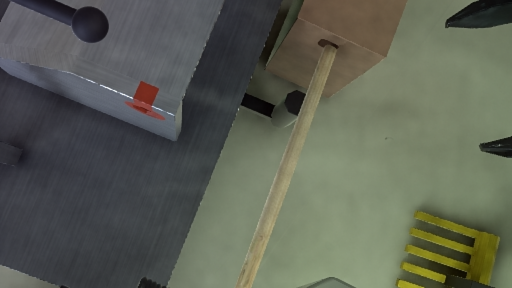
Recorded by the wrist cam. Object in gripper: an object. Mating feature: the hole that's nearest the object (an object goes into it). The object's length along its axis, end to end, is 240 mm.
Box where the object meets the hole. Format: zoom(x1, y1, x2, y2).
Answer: zoom(270, 10, 370, 110)
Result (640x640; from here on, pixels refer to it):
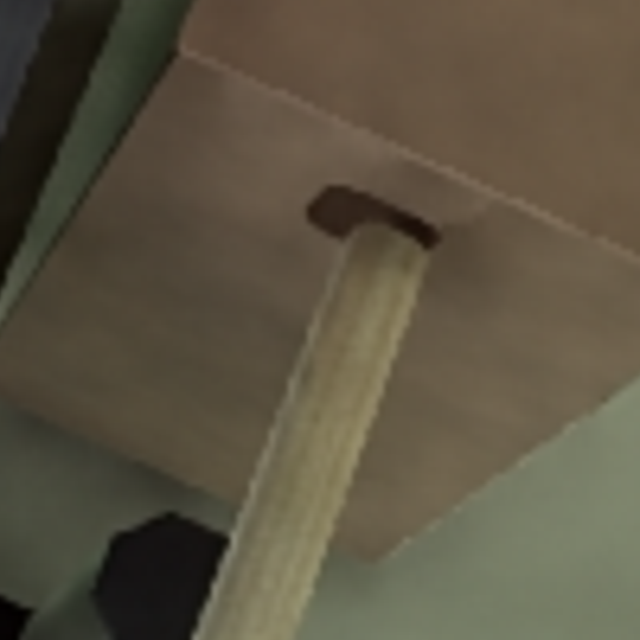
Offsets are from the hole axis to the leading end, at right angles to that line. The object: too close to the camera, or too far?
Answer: Too close
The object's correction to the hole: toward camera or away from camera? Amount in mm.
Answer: Away from camera, 3.6 mm.
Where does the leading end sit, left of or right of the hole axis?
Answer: Right
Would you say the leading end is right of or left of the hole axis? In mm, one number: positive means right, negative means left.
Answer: 2.1
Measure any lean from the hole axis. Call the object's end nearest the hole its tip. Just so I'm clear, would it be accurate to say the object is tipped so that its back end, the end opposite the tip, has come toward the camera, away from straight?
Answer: Yes
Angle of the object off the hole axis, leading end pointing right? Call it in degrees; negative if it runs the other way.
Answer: -0.9
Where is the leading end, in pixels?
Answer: (383, 255)
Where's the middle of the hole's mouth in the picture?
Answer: (371, 225)
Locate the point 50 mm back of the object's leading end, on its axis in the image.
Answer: (244, 636)
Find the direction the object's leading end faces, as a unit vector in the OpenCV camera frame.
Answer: [0.32, -0.76, 0.56]
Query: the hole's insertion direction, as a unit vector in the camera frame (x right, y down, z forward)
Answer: [0.37, -0.91, 0.17]
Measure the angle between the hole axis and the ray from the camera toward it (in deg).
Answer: 66.7°
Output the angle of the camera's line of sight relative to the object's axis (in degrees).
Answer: 43.0°
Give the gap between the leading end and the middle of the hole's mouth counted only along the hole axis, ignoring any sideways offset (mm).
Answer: 3.9 mm
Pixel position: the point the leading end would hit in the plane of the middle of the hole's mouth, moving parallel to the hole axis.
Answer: (398, 218)
